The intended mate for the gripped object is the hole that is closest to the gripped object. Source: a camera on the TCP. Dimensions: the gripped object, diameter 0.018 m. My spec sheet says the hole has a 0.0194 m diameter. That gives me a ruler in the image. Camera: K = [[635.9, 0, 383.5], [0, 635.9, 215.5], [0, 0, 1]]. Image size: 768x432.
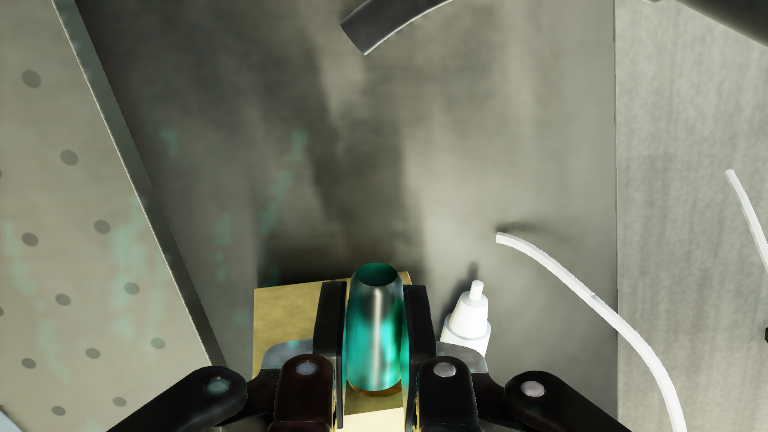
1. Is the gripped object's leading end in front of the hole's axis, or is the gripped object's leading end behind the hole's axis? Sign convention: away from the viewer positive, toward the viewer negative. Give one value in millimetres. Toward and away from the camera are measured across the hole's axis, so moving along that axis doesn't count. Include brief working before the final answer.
Leading end at [373, 368], hole at [379, 373]
Gap along the axis ≈ 1.9 mm
Pushed straight in, it lands at [373, 373]
Its miss has a component of 0.3 px away from the viewer
Scale that way ≈ 2.41 px/mm
Offset = 0.3 / 2.41 = 0.1 mm
So: 0.1
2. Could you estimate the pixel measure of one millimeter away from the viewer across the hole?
2.4
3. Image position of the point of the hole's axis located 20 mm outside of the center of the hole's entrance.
[377, 320]
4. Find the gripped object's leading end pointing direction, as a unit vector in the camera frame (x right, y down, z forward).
[-0.01, 0.86, 0.51]
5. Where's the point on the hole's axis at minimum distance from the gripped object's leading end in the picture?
[379, 368]
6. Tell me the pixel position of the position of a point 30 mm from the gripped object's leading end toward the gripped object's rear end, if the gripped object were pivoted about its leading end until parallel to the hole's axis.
[369, 285]
